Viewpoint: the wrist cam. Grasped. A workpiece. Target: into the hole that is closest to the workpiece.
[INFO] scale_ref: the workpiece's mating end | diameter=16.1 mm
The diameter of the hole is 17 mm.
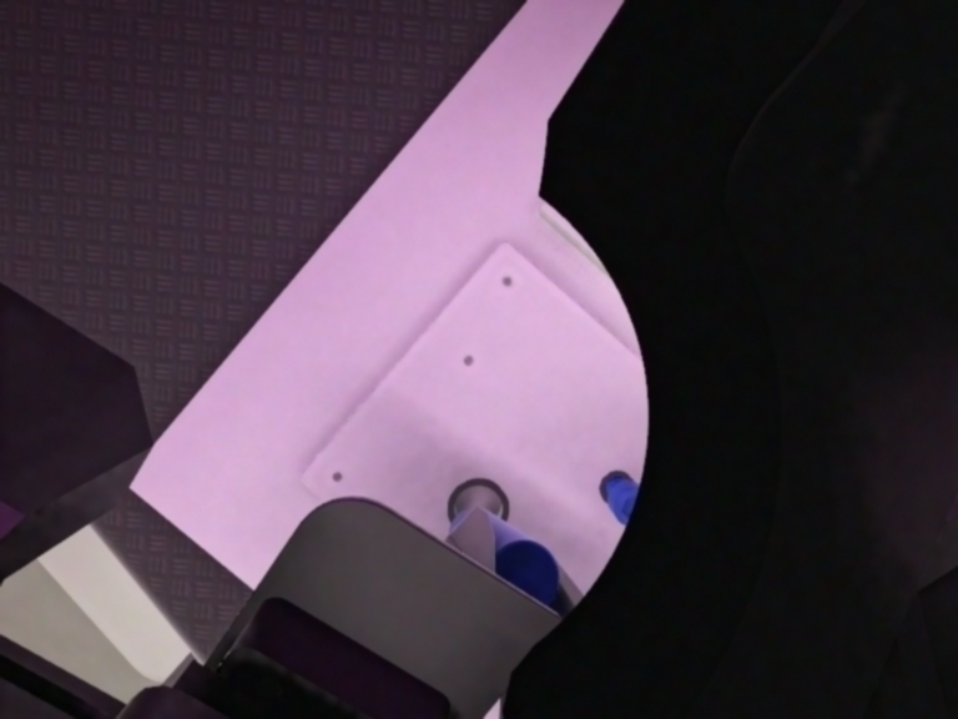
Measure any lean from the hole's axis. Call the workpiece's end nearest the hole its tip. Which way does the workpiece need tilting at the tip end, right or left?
Right
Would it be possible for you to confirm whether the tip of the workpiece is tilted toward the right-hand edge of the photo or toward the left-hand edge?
It is tilted toward the left-hand edge.
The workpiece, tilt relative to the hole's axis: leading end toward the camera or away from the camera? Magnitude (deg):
12 degrees away
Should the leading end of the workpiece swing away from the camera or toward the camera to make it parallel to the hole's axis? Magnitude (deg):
12 degrees toward
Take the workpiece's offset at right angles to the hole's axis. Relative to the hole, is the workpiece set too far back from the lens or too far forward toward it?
Too far forward toward the lens, 1.1 mm.
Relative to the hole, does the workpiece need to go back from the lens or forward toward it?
Back from the lens, 1.1 mm.
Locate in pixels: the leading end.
(474, 534)
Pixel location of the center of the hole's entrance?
(478, 509)
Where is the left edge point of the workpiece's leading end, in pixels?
(448, 535)
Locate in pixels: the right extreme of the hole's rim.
(502, 509)
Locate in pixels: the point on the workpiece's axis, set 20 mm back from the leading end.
(489, 548)
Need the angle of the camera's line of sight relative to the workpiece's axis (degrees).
16
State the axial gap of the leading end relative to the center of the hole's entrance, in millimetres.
23.4
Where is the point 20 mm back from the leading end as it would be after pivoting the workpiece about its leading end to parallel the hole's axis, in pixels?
(474, 565)
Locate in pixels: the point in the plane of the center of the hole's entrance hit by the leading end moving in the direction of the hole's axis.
(475, 506)
